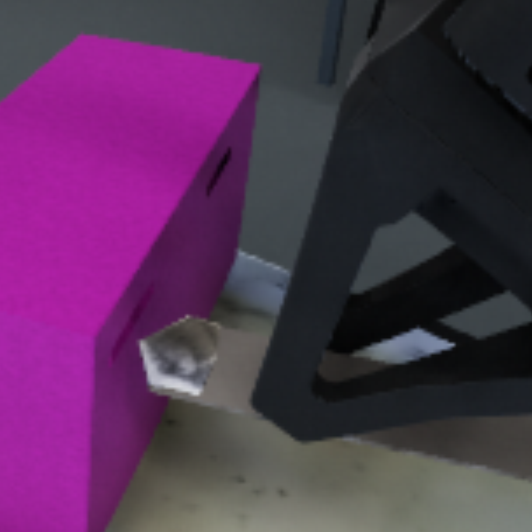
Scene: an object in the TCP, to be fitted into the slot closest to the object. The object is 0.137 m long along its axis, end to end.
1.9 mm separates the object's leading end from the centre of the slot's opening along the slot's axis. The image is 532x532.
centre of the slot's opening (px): [132, 320]
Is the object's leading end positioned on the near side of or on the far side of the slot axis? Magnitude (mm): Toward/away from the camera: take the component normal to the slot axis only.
Unclear from this view: somewhere between 2.0 mm to the near side and 12.0 mm to the far side. A closer look or another angle would help.
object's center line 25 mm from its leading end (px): [249, 370]
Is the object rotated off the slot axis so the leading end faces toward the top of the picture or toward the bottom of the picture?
down
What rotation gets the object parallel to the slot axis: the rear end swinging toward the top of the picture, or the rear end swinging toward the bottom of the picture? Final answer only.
down
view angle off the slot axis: 77°
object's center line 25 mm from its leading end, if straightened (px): [248, 375]
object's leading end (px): [138, 344]
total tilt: 4°
